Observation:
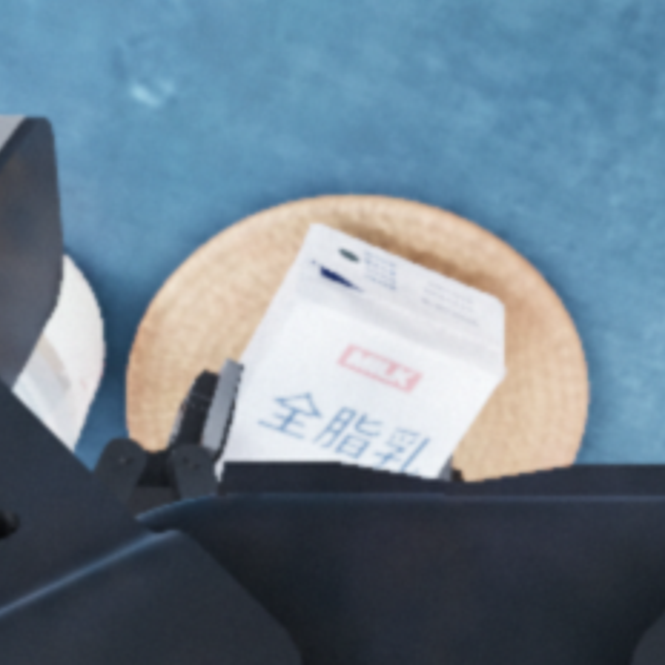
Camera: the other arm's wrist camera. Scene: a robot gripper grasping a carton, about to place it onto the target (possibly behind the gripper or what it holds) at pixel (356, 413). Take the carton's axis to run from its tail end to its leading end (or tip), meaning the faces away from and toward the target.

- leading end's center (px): [337, 381]
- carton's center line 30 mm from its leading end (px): [327, 445]
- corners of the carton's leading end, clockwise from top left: [316, 219], [501, 298], [357, 524], [185, 458]
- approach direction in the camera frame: [-0.03, -0.34, 0.94]
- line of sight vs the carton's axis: 40°
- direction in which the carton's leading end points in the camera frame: [0.01, -0.44, 0.90]
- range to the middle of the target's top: 48.0 cm
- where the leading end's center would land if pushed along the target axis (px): [339, 365]
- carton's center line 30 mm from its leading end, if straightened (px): [330, 437]
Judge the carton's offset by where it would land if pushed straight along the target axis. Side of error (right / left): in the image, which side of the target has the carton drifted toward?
Left
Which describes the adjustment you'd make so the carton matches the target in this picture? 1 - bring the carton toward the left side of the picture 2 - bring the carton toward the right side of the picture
2
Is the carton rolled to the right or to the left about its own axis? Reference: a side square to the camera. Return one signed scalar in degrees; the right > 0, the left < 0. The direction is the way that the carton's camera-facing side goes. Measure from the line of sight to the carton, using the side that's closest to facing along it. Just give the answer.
+17
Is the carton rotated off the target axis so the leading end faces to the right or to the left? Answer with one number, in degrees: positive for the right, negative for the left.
+1
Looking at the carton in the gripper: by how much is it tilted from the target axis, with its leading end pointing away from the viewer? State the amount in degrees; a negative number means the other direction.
-7
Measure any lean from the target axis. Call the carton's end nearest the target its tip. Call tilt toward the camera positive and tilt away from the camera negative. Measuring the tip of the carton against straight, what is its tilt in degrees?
+7°
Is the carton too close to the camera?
Yes.
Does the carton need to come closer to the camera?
No.
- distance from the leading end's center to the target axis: 19 mm
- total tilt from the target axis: 7°
